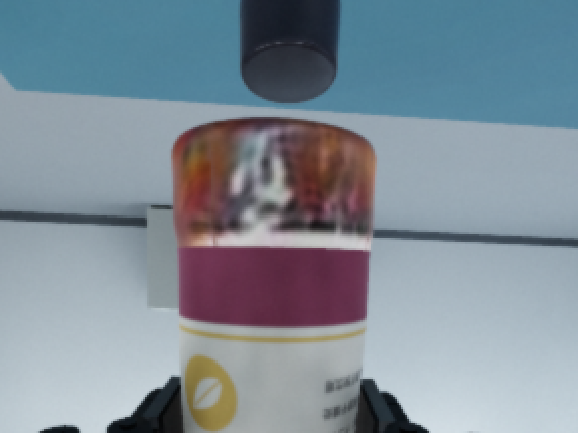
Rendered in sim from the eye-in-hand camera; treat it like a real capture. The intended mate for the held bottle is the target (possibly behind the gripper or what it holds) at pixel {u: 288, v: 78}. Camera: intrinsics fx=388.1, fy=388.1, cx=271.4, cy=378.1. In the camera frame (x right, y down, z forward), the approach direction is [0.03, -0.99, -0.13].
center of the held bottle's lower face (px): (273, 145)
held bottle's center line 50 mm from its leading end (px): (270, 306)
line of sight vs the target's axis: 59 degrees
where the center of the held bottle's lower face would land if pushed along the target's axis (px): (275, 74)
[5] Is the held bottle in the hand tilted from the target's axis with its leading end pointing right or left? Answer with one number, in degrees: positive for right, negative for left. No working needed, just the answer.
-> -1
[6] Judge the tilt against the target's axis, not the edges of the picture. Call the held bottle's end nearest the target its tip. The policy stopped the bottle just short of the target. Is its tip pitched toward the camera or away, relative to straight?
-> Its tip is pitched toward the camera.
